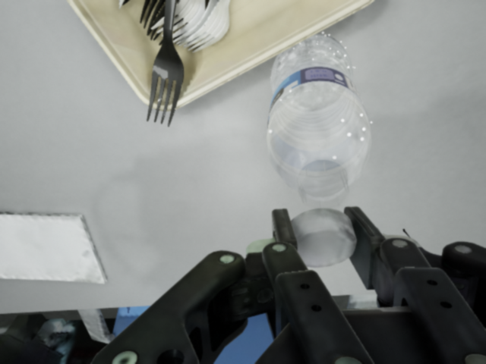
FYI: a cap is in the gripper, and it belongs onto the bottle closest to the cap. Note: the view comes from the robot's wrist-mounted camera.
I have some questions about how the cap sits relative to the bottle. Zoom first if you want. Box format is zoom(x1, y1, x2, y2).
zoom(250, 140, 390, 280)
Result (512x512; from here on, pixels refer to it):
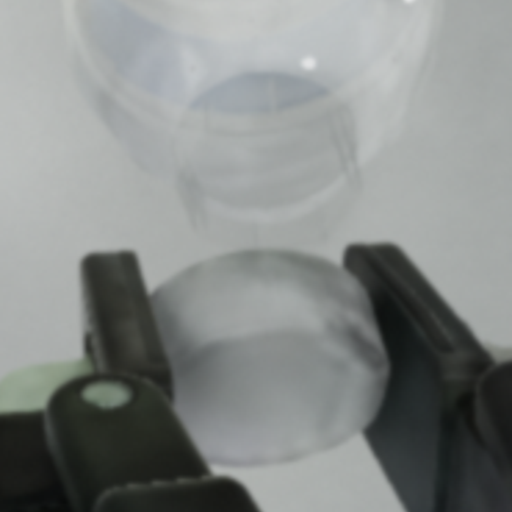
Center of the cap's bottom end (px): [248, 322]
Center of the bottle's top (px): [268, 187]
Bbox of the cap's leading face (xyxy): [130, 244, 369, 391]
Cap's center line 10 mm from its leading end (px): [263, 390]
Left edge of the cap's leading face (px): [130, 340]
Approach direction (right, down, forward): [0.12, -0.56, 0.82]
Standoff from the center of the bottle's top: 17 mm
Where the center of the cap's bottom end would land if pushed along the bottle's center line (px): [242, 238]
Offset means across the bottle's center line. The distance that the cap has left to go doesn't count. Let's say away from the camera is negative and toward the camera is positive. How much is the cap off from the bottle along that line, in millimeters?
-8 mm
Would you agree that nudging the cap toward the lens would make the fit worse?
No
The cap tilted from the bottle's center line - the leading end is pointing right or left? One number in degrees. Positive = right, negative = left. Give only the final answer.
-6
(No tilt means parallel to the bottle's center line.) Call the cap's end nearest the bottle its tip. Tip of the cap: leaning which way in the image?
Left
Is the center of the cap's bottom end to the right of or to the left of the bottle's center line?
Left
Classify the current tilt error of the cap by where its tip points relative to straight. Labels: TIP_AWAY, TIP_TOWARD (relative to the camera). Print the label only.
TIP_TOWARD
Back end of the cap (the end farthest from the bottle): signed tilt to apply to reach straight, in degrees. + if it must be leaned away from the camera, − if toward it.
-12°
